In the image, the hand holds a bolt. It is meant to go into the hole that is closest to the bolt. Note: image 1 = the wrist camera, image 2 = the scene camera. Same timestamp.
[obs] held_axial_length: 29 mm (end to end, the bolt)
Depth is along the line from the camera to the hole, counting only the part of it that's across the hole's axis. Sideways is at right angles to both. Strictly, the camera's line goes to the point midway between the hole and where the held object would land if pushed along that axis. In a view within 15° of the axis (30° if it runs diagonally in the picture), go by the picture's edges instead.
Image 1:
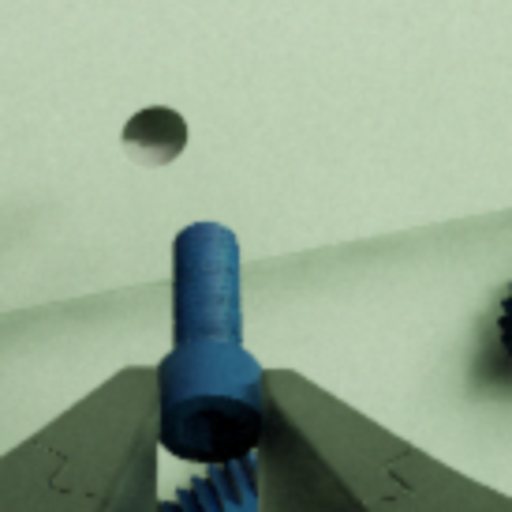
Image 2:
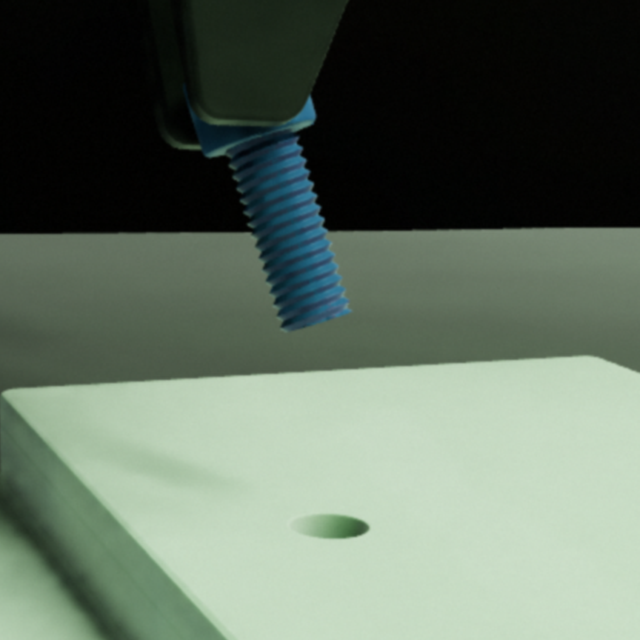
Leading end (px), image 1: x=206, y=244
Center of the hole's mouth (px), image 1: x=154, y=138
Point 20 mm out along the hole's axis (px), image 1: x=194, y=211
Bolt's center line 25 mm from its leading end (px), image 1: x=210, y=405
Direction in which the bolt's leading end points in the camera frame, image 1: [-0.01, -0.72, 0.69]
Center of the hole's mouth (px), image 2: x=328, y=525
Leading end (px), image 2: x=317, y=322
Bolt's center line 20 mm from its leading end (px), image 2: x=263, y=143
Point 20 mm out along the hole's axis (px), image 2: x=337, y=353
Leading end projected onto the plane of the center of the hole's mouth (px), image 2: x=307, y=527
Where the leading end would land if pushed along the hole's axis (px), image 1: x=157, y=156
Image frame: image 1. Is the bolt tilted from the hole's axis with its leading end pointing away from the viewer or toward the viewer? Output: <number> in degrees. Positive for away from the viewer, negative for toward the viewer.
-9
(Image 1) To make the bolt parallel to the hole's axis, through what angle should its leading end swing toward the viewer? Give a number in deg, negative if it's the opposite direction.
-9
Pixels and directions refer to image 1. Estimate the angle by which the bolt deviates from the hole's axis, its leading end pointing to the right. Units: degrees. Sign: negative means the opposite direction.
19
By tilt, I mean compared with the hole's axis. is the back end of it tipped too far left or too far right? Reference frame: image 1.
left
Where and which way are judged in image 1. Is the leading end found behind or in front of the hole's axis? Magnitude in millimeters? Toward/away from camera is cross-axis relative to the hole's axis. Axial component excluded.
Behind, 2.7 mm
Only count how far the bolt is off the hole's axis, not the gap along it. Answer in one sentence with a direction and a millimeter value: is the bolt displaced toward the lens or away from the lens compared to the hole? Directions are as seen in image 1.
It is displaced 2.7 mm away from the lens.
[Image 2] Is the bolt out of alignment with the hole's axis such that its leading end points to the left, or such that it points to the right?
Right
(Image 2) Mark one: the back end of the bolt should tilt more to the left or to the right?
right
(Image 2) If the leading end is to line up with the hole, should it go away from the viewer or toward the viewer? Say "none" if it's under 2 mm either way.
none
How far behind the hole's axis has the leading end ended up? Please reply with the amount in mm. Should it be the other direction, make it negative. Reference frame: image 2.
-1.4
